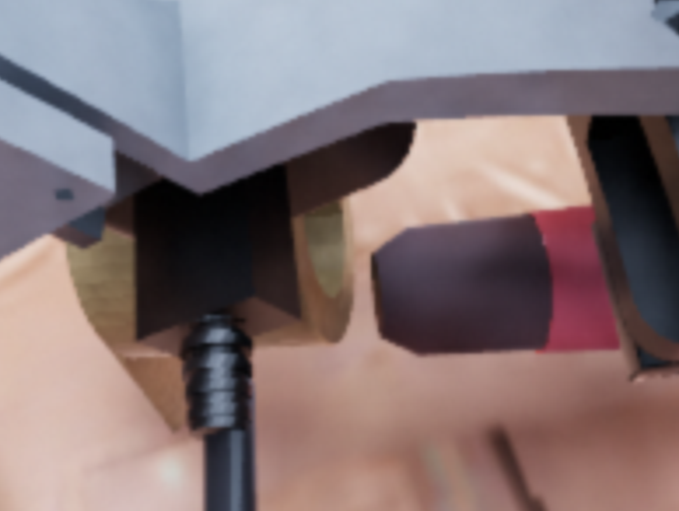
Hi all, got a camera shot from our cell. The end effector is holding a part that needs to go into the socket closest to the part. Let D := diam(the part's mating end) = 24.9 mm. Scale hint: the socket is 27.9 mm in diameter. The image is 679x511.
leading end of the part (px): [376, 295]
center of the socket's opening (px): [324, 216]
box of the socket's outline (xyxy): [300, 137, 345, 296]
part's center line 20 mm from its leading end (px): [480, 286]
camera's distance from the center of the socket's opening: 14.3 cm
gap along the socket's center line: 5.7 mm
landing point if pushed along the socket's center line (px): [347, 297]
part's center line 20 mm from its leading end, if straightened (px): [483, 288]

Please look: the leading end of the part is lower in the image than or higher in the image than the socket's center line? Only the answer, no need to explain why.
lower

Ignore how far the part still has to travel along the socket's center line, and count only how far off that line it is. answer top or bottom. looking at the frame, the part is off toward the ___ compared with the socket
bottom

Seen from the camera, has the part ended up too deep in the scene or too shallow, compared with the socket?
Too deep

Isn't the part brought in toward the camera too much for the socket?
No

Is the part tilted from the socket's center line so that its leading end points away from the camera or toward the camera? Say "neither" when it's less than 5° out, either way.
toward
